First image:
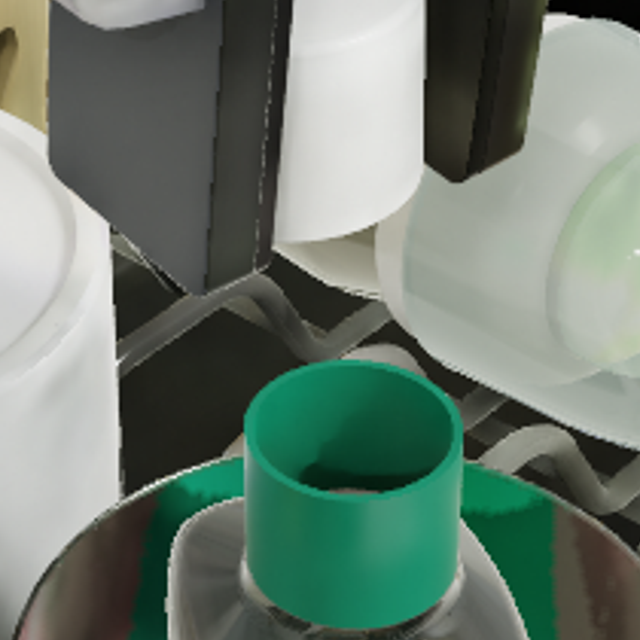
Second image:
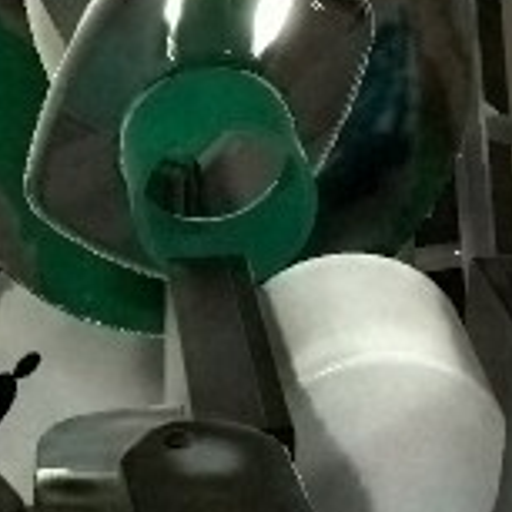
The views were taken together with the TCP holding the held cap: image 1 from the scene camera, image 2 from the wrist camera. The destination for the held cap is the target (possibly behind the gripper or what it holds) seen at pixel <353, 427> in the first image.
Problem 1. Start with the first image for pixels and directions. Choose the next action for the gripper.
Shift the held cap 6.4 mm to the right and 3.8 mm further from the camera. Then push it straight on.
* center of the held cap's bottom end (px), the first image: (283, 164)
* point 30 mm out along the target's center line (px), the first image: (358, 156)
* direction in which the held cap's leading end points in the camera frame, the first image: [0.06, 0.84, 0.53]
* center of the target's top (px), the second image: (225, 207)
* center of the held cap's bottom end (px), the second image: (341, 362)
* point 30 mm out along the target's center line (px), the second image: (262, 343)
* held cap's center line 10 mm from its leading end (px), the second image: (361, 420)
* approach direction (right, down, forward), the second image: [-0.04, -0.43, 0.90]
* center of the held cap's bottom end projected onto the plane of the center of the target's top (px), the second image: (291, 217)
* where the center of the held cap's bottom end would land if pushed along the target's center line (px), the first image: (282, 452)
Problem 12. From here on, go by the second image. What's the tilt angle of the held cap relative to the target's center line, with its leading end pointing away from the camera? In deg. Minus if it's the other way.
-1
